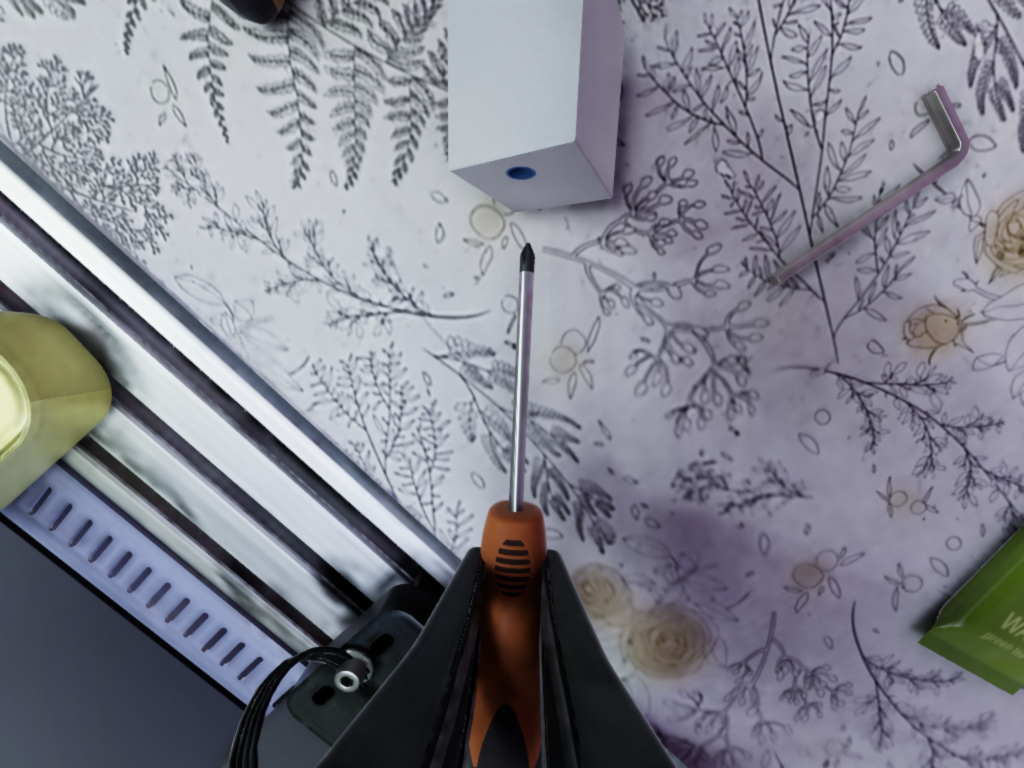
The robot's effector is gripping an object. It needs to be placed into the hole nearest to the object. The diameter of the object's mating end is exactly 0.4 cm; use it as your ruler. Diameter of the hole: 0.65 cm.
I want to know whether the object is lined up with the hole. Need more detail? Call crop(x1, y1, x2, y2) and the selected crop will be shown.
crop(420, 140, 650, 370)
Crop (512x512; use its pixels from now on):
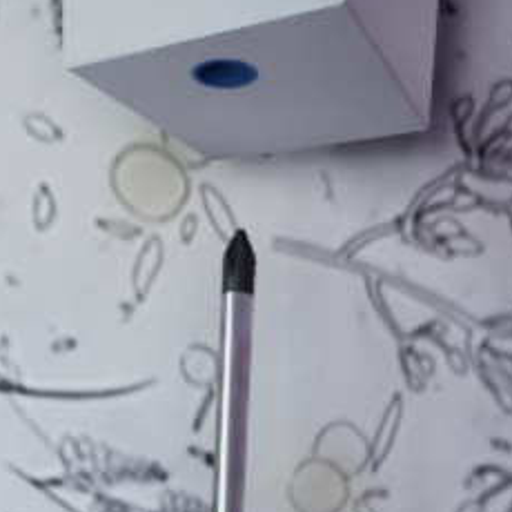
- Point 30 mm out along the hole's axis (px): (216, 333)
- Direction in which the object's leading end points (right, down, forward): [0.05, -1.00, -0.06]
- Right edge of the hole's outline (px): (252, 74)
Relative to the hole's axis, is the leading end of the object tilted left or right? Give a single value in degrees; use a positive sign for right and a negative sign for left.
1
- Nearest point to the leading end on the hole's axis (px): (219, 237)
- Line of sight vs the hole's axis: 68°
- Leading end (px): (240, 230)
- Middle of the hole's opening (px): (224, 74)
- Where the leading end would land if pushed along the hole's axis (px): (246, 58)
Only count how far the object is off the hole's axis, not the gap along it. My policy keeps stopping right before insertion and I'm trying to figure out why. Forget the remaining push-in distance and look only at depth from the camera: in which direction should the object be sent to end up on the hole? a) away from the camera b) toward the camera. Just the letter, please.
a
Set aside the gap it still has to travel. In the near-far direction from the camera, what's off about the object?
It's too near the camera.
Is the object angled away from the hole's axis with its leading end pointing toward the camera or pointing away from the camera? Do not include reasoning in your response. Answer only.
Away
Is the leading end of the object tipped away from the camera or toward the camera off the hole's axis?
Away
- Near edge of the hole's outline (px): (224, 61)
